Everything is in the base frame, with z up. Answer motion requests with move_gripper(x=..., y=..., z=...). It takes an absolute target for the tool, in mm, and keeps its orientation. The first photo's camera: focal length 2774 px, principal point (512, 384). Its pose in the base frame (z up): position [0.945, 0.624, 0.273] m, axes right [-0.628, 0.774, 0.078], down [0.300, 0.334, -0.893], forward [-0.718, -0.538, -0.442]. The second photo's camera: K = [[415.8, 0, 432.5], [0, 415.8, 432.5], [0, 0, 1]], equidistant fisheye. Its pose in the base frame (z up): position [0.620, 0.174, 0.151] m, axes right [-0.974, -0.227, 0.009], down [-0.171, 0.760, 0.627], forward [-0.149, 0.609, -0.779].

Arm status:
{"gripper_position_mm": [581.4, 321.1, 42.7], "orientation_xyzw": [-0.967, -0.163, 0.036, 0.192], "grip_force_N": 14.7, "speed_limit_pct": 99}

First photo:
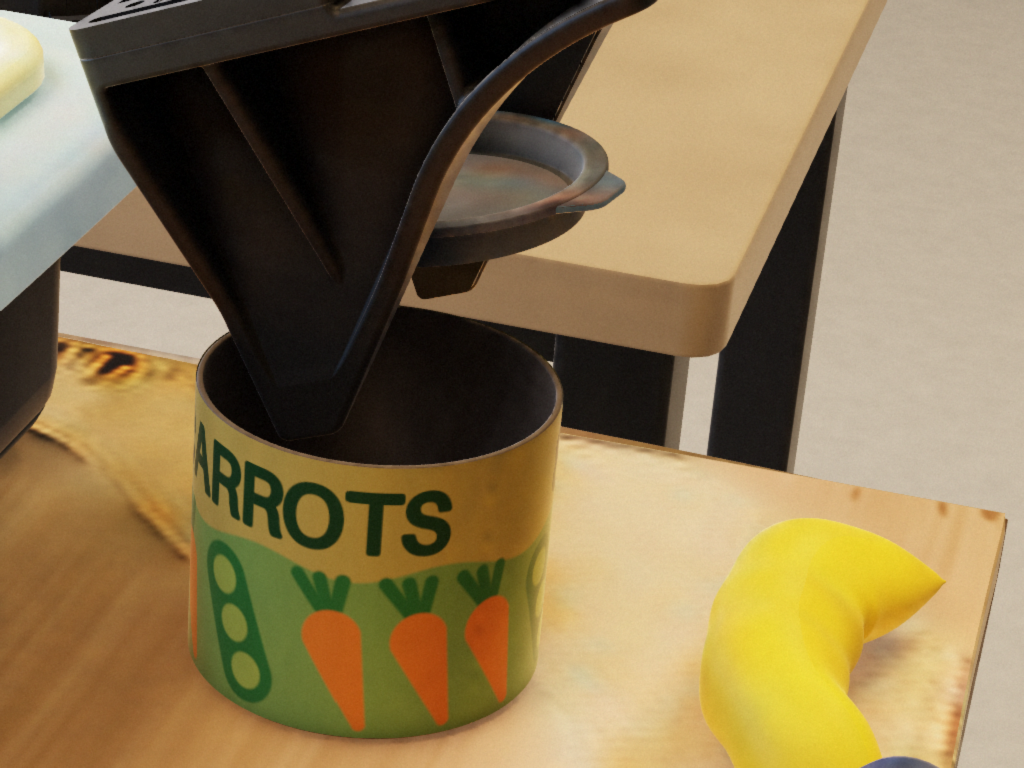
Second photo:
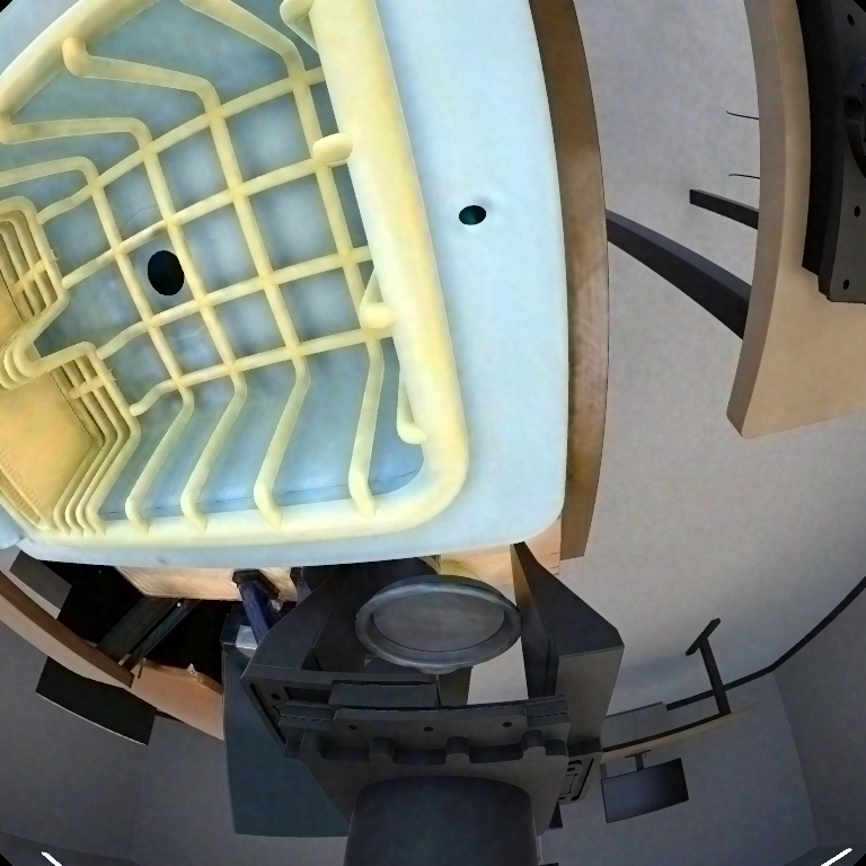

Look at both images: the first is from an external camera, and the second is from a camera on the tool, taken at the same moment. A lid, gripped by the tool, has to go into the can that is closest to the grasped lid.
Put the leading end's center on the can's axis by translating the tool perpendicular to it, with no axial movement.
move_gripper(x=609.3, y=336.0, z=42.7)
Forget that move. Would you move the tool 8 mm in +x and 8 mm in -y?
move_gripper(x=589.4, y=313.1, z=42.7)
